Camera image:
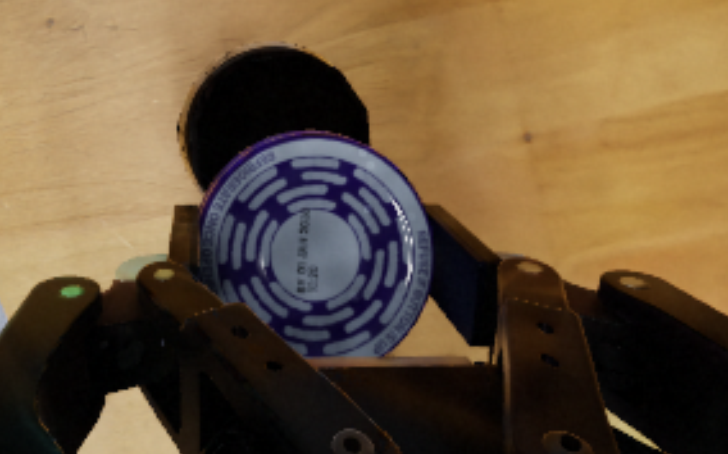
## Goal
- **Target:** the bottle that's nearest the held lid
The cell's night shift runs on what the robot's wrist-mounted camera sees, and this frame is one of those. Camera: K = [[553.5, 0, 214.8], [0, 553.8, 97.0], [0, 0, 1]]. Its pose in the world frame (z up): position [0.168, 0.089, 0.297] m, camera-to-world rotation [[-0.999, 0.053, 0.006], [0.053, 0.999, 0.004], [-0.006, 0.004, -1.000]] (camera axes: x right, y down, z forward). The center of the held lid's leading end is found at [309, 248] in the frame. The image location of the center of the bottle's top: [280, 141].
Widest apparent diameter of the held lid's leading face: 239 px
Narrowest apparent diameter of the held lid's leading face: 233 px
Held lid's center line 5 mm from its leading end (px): [312, 252]
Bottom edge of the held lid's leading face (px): [310, 369]
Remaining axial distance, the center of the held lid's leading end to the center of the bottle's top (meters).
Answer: Hard to tell when looking along the axis: roughly 0.0160 to 0.0350 m. A side view would help.
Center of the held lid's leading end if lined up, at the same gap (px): [289, 148]
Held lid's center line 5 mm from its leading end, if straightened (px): [312, 253]
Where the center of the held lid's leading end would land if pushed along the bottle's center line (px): [297, 228]
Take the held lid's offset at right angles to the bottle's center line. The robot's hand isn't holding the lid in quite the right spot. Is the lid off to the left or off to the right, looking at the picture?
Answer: It's off to the right.
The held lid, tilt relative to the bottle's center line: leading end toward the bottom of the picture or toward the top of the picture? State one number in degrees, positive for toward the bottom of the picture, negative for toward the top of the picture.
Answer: 3
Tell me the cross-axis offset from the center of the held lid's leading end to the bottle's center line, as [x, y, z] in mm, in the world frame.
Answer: [4.1, -28.6, 0.0]
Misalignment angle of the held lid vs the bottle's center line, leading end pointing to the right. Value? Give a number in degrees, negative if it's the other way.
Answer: -2
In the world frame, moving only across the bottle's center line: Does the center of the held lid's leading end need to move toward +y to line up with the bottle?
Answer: No
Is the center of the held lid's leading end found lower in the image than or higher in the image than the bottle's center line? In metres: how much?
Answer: 0.0284 m lower
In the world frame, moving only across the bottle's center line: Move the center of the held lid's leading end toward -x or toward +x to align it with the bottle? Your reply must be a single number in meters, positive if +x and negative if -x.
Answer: 0.0041
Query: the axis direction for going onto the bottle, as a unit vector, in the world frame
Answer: [0.00, 0.00, -1.00]
